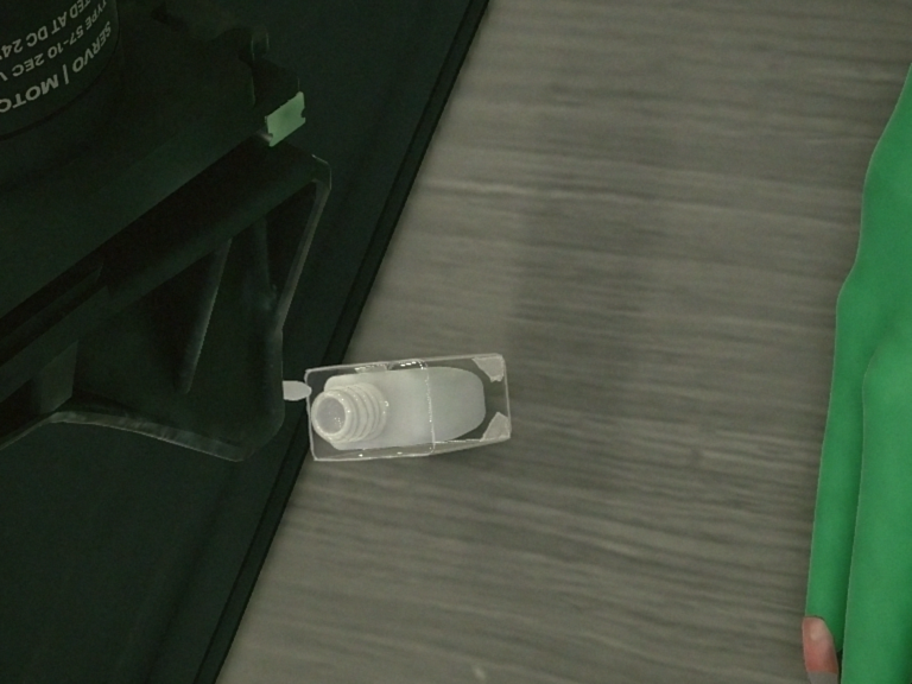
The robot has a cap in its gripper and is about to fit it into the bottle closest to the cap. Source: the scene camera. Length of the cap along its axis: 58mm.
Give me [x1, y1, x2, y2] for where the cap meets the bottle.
[240, 300, 400, 460]
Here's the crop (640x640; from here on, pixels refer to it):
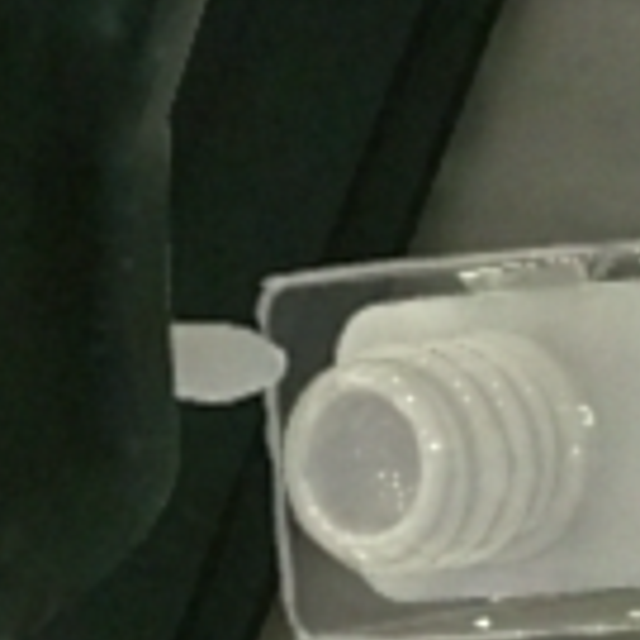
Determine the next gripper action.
Tilt the cap's tail end 6° toward the bottom of the picture, pivoting on its leading end. Move the cap 5.5 mm toward the bottom of the picture and 4.7 mm toward the viewer. Then push it straight in.
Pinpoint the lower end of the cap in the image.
(267, 366)
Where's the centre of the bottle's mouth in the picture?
(360, 463)
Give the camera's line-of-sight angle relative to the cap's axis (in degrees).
35°
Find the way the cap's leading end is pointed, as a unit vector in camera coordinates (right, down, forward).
[0.54, 0.05, 0.84]
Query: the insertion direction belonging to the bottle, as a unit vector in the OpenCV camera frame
[0.55, -0.05, 0.83]
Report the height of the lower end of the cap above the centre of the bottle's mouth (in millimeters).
0.6 mm
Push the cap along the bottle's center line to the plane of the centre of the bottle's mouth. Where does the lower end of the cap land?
(274, 365)
